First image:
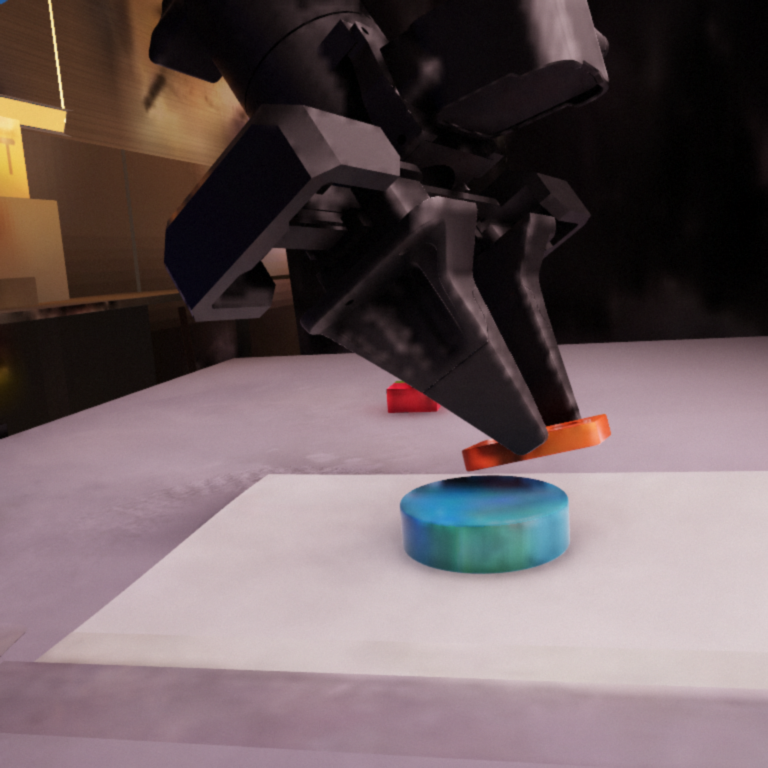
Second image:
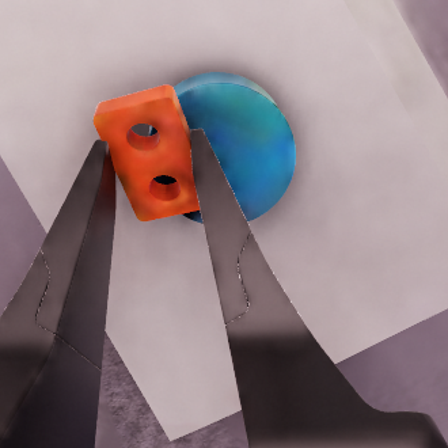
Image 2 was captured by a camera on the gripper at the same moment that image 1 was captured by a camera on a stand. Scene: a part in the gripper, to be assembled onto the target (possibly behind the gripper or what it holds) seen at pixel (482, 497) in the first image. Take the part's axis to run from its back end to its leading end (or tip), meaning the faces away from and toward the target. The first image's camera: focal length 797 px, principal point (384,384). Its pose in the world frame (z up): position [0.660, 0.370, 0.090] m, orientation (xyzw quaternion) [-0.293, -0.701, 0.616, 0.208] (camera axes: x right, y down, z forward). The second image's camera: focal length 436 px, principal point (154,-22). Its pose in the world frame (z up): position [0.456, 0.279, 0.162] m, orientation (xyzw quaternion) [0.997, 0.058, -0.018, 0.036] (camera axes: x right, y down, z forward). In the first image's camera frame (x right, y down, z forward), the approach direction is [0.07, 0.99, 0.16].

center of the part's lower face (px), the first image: (539,453)
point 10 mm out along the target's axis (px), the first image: (481,466)
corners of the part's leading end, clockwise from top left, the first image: (464,472), (487,460), (612,434), (600,444)
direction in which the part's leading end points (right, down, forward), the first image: [0.24, 0.97, -0.04]
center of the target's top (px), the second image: (221,156)
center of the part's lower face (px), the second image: (155,147)
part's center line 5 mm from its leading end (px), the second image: (154,158)
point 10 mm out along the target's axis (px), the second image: (224,171)
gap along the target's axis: 0.0097 m
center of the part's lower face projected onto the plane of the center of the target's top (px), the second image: (156,135)
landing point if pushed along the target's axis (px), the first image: (540,482)

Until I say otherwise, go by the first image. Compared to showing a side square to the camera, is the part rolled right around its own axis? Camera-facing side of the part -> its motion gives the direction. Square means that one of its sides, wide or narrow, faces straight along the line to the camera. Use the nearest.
no

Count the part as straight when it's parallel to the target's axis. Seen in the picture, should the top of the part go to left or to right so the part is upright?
right

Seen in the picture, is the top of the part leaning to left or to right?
left

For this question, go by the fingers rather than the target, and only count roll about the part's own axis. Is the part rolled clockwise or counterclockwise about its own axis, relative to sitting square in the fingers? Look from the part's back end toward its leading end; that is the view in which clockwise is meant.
counterclockwise

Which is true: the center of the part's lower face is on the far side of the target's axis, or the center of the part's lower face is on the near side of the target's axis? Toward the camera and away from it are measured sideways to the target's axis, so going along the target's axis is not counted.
far side

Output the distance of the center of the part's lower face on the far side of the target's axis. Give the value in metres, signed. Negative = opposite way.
0.0148

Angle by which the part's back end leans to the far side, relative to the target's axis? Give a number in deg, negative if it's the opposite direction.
9.5

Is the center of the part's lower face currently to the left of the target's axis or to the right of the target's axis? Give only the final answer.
right

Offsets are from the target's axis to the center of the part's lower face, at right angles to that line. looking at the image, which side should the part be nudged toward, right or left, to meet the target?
left

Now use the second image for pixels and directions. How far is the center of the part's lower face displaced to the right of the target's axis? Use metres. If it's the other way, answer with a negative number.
-0.0218

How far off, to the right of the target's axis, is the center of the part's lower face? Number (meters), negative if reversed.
-0.0218
